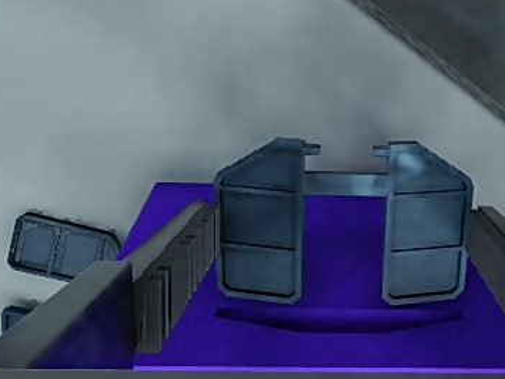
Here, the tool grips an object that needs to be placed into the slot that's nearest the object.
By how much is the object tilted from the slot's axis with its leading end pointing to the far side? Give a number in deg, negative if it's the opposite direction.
-10
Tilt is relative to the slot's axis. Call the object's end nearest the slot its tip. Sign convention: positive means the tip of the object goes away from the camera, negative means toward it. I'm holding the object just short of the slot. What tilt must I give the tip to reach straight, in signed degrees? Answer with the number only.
10
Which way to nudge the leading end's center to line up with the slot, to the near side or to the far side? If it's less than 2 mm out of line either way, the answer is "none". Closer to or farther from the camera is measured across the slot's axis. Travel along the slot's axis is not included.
near side
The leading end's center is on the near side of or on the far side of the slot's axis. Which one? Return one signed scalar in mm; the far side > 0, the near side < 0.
2.5
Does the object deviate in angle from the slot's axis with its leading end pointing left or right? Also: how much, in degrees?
0°
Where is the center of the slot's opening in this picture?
[341, 320]
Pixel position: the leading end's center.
[341, 298]
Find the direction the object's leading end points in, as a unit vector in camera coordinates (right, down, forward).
[-0.04, 0.96, 0.27]
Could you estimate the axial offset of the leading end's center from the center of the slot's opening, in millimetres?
5.3 mm
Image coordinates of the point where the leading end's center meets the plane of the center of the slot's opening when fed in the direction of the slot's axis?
[340, 313]
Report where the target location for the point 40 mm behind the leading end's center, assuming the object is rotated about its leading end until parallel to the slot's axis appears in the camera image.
[346, 165]
